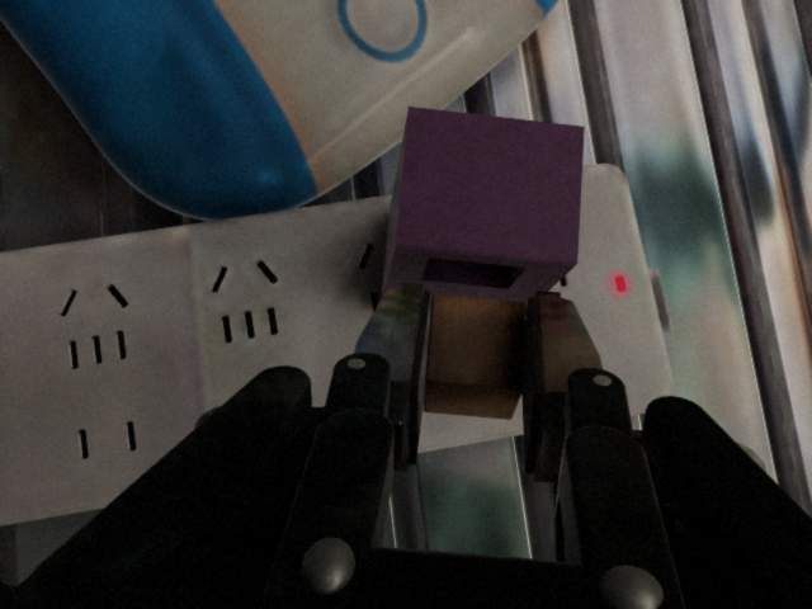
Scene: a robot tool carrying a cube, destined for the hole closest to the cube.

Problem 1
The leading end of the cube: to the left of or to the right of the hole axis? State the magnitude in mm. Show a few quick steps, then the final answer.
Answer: Leading end at (475, 317), hole at (470, 274)
Gap along the axis ≈ 10.4 mm
Pushed straight in, it lands at (479, 270)
Its miss has a component of 8.5 px right
Scale that way ≈ 4.52 px/mm
Offset = 8.5 / 4.52 = 1.9 mm
Answer: 1.9 mm right
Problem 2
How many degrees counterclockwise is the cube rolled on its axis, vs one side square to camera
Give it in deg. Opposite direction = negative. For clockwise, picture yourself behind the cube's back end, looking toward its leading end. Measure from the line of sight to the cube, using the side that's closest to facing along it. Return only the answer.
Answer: -3
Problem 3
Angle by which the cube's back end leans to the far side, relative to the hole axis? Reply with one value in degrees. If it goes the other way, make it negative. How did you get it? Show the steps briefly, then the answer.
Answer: If it were straight, the cube would be seen about 79° from end-on
It's seen about 65° from end-on
Its back end leans 79 - 65 = 14° to the near side, so its leading end points to the far side
Answer: -14
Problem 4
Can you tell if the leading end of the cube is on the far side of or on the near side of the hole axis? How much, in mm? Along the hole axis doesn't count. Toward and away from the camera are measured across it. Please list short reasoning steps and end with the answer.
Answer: Leading end at (475, 317), hole at (470, 274)
Gap along the axis ≈ 10.4 mm
Pushed straight in, it lands at (479, 270)
Its miss has a component of 4.0 px to the near side
Scale that way ≈ 1.11 px/mm
Offset = 4.0 / 1.11 = 3.6 mm
Answer: 3.6 mm to the near side
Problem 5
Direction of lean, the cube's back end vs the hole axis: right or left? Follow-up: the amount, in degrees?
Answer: 1° right
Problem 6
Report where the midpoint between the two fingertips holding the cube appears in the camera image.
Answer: (477, 323)
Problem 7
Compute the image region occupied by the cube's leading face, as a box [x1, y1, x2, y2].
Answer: [429, 293, 526, 338]
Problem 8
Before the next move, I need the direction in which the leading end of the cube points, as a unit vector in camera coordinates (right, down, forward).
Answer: [0.09, -0.90, 0.43]
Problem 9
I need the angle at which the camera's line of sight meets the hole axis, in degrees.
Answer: 76
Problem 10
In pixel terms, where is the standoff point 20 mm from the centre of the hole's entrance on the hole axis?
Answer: (463, 362)
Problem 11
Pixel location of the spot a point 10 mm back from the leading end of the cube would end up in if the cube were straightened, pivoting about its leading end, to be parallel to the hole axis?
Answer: (472, 362)
